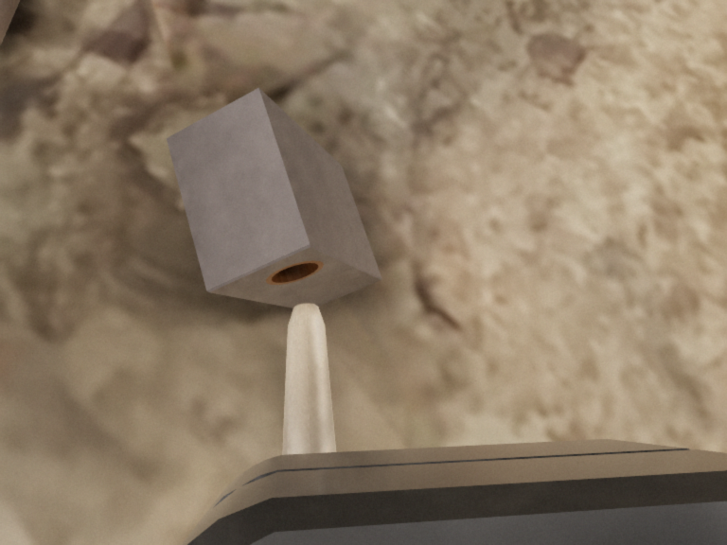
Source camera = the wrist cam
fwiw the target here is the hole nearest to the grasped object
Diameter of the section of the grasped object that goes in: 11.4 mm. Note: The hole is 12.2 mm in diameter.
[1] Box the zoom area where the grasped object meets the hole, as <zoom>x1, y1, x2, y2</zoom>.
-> <zoom>200, 230, 450, 480</zoom>
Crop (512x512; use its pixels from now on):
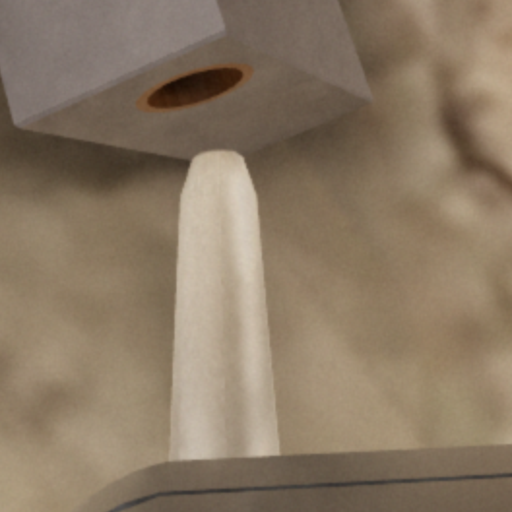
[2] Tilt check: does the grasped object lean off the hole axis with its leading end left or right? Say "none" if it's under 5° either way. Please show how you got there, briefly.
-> Leading end at (217, 154)
20 mm back along its center line: (220, 318)
If it were straight, that would be at (266, 309)
The difference has a component of 46.4 px left
At about 8.47 px/mm, that's 46.4 / 8.47 = 5.5 mm
Its rear end leans asin(5.5 / 20) = 16° that way, so its leading end points right
So: Right
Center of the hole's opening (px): (195, 88)
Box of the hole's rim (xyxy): [147, 67, 242, 108]
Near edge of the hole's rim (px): (190, 74)
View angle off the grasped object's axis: 77°
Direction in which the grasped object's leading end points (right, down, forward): [-0.05, -0.96, 0.28]
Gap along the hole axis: 7.9 mm
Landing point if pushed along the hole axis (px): (199, 96)
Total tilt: 16°
